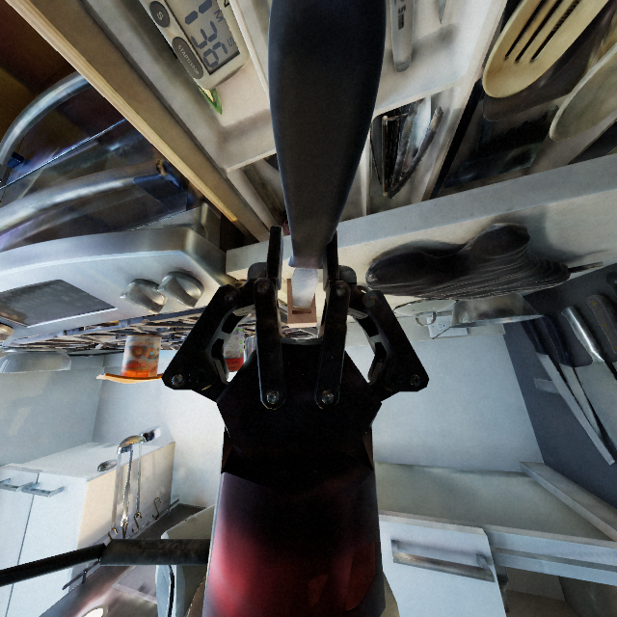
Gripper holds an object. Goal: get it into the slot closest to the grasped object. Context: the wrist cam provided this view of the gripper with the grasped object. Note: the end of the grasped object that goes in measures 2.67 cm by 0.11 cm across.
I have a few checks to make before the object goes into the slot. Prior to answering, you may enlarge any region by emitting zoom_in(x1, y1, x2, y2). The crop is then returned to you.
zoom_in(260, 240, 360, 340)
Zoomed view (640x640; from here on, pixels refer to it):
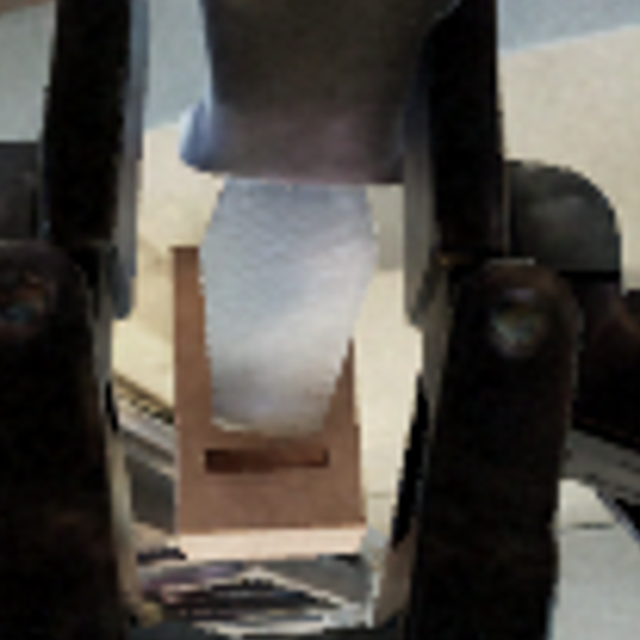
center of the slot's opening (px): (266, 458)
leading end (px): (268, 432)
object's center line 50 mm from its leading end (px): (272, 376)
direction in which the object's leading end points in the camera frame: [-0.05, 0.24, 0.97]
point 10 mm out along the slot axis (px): (266, 449)
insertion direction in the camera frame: [-0.04, 0.25, 0.97]
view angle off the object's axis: 14°
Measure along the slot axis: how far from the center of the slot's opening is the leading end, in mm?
Can't tell exactly from nearly end-on: probably 0 to 19 mm. A side view would settle it.
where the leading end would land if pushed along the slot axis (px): (268, 438)
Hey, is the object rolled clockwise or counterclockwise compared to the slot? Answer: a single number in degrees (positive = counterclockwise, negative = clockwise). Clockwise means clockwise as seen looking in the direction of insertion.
-5
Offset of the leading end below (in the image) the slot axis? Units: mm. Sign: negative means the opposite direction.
-5
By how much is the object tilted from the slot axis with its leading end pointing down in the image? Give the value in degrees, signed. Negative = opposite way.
-1
